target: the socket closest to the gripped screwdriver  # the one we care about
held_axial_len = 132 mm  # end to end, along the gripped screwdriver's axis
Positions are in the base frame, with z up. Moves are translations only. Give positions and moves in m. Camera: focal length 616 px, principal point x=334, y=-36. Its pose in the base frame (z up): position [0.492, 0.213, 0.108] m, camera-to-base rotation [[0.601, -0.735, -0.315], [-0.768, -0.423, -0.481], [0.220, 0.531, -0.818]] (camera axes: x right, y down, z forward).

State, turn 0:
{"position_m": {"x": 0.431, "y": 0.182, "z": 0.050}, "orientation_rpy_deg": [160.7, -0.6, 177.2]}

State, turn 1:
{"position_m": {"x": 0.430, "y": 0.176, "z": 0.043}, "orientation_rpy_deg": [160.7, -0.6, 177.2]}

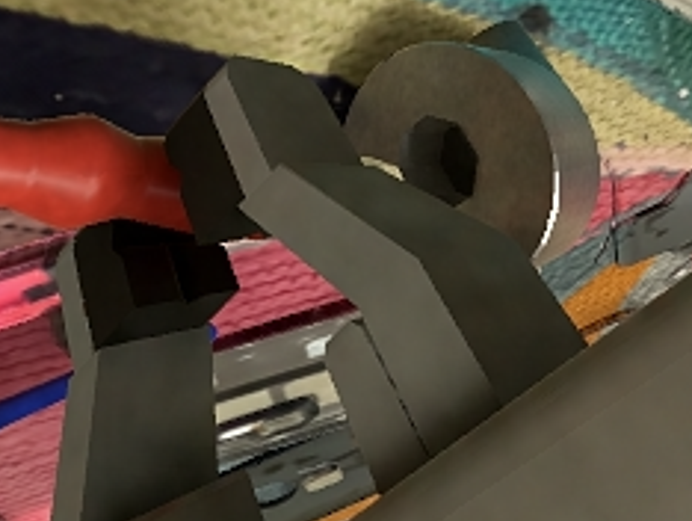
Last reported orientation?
[160.7, -0.6, 177.2]
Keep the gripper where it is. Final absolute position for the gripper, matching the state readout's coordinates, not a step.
{"x": 0.430, "y": 0.176, "z": 0.043}
